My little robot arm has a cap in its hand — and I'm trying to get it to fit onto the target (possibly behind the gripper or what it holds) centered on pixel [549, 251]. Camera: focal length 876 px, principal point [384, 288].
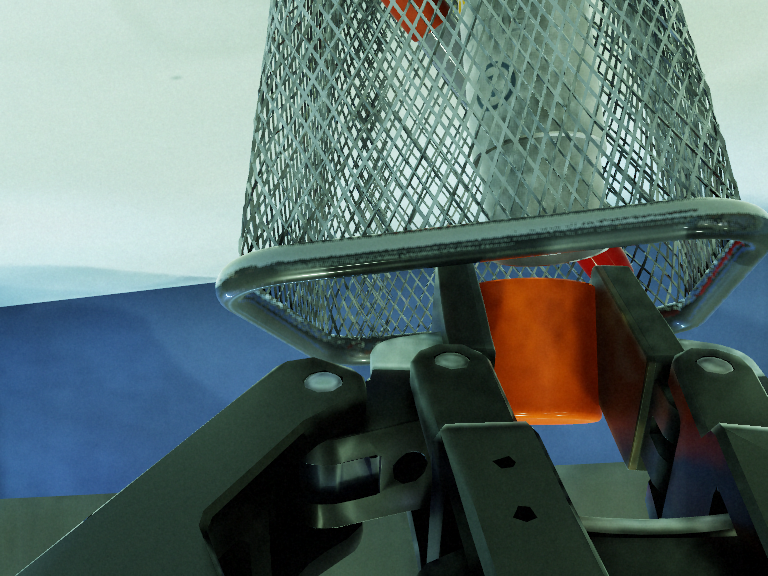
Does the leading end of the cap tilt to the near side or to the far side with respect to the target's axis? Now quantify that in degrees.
1° to the near side
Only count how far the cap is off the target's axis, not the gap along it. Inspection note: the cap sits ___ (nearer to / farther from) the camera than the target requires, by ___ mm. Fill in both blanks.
Farther from, 1.9 mm
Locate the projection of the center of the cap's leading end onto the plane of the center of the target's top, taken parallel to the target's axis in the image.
[523, 257]
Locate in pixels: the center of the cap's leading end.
[527, 291]
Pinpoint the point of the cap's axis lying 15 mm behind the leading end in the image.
[529, 368]
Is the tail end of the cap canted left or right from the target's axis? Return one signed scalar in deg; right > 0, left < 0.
-5
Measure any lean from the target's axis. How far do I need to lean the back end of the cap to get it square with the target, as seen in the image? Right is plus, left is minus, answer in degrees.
5°
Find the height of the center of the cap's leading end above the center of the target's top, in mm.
7.1
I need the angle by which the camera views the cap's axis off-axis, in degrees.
79
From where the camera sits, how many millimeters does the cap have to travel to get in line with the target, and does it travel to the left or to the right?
5.1 mm, to the right
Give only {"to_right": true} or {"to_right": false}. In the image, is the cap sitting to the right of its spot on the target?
{"to_right": false}
